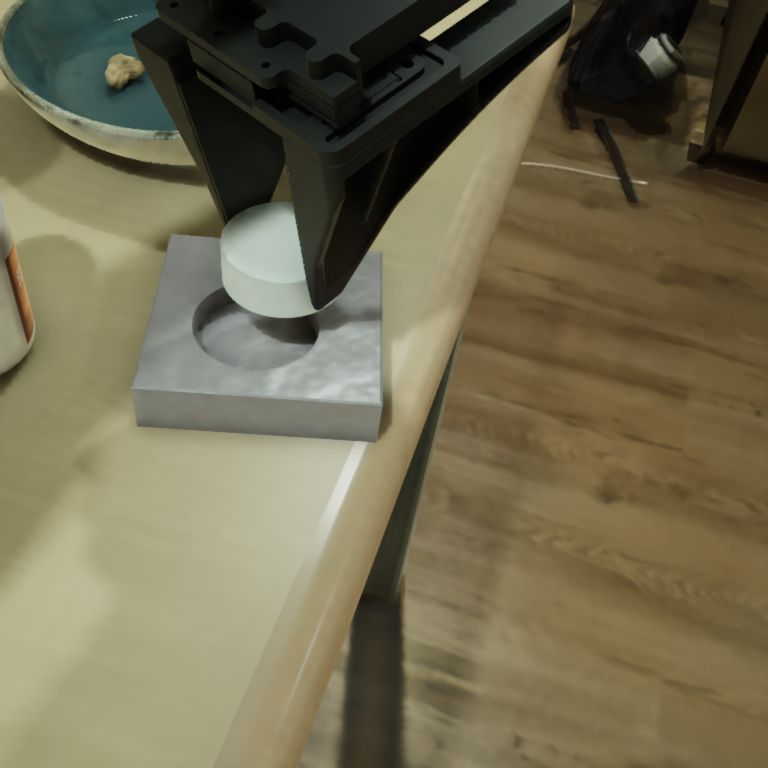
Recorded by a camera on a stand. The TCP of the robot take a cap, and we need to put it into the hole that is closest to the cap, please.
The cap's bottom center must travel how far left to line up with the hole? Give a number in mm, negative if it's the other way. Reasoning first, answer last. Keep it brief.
Bottom at (284, 276), hole at (256, 323)
Gap along the axis ≈ 15.6 mm
Pushed straight in, it lands at (283, 307)
Its miss has a component of 26.2 px right
Scale that way ≈ 2.71 px/mm
Offset = 26.2 / 2.71 = 9.7 mm
Final answer: +9.7
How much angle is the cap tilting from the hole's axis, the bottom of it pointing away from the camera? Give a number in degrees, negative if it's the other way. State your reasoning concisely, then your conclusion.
Bottom at (284, 276)
10 mm back along its center line: (284, 254)
If it were straight, that would be at (284, 254)
The difference has a component of 0.1 px toward the camera
At about 1.82 px/mm, that's 0.1 / 1.82 = 0.1 mm
Its top leans asin(0.1 / 10) = 1° that way, so its bottom points away from the camera
Final answer: +1
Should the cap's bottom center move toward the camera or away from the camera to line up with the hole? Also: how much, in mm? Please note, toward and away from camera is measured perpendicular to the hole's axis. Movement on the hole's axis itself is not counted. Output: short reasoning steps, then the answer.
Bottom at (284, 276), hole at (256, 323)
Gap along the axis ≈ 15.6 mm
Pushed straight in, it lands at (283, 307)
Its miss has a component of 17.0 px away from the camera
Scale that way ≈ 1.86 px/mm
Offset = 17.0 / 1.86 = 9.1 mm
Final answer: Toward, 9.1 mm
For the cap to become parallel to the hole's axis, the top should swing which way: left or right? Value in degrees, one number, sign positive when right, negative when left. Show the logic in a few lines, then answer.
Bottom at (284, 276)
10 mm back along its center line: (284, 254)
If it were straight, that would be at (284, 254)
The difference has a component of 0.7 px left
At about 2.83 px/mm, that's 0.7 / 2.83 = 0.2 mm
Its top leans asin(0.2 / 10) = 1° that way, so its bottom points right
Final answer: +1
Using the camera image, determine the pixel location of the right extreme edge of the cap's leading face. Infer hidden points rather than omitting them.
(344, 277)
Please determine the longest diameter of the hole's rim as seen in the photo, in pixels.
128 px
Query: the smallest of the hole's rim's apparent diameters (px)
88 px
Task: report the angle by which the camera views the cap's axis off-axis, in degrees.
48 degrees
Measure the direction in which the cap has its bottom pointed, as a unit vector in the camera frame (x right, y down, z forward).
[-0.09, 0.66, 0.74]
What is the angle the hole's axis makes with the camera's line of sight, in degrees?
46 degrees
